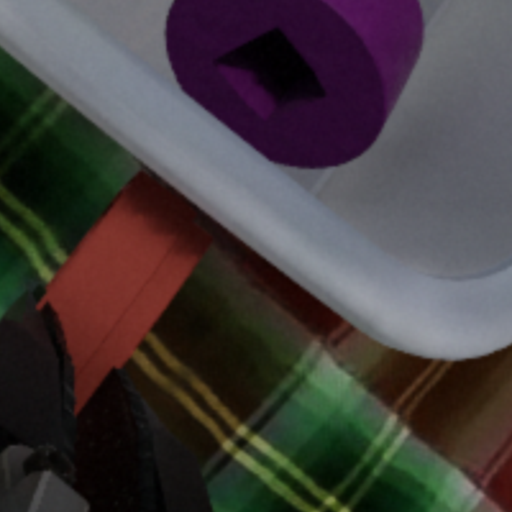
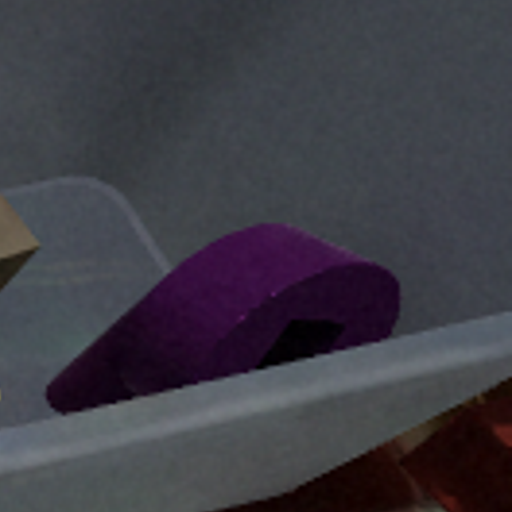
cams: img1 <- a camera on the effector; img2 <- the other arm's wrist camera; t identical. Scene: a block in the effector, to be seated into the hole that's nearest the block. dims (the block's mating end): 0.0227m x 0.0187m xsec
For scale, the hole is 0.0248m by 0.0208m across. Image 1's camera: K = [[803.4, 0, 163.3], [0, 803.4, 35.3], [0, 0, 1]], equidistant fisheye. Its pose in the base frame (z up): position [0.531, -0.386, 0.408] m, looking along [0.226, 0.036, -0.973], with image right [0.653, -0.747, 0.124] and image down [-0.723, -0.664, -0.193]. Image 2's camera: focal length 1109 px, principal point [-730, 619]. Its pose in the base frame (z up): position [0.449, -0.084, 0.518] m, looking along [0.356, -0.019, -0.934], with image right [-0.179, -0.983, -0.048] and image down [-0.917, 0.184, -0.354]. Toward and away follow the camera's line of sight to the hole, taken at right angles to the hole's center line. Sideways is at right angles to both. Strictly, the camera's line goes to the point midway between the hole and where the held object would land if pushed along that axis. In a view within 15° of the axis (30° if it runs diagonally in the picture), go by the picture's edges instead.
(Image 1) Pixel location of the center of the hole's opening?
[269, 77]
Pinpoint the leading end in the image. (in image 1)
[168, 208]
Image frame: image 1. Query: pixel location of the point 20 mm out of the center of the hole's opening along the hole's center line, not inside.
[231, 128]
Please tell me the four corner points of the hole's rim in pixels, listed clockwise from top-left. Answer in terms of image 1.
[211, 61], [277, 26], [331, 93], [262, 122]
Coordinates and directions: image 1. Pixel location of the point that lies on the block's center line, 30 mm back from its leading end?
[76, 331]
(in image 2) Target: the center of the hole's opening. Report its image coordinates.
[292, 359]
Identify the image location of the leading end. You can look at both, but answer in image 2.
[464, 426]
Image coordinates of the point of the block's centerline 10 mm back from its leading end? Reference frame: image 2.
[494, 455]
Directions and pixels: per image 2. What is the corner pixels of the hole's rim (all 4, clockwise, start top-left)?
[291, 319], [350, 321], [292, 396], [235, 395]
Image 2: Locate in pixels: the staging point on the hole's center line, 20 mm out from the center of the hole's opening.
[349, 391]
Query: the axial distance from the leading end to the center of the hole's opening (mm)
51.3 mm
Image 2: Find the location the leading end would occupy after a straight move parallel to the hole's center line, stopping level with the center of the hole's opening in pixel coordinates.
[300, 336]
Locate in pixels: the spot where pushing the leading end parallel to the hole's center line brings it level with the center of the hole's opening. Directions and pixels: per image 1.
[282, 57]
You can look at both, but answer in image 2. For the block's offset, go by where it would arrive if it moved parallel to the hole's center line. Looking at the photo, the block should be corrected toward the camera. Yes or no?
No
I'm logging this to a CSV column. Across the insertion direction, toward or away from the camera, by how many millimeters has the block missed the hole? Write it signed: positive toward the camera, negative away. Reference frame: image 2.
5.2
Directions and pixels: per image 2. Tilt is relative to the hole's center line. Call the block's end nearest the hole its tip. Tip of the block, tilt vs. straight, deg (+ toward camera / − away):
13°
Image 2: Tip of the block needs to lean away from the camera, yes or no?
Yes
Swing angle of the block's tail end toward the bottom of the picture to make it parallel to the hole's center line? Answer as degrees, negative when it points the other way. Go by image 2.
-14
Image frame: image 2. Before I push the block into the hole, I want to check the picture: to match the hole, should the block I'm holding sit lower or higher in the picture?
lower
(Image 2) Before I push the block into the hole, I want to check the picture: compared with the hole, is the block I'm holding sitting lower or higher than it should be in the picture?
higher
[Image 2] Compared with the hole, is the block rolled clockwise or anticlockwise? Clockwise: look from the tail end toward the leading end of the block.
Anticlockwise
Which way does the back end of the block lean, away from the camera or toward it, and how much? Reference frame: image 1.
Away from the camera, 19 degrees.
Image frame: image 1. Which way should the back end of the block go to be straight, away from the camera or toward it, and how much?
Toward the camera, 19 degrees.
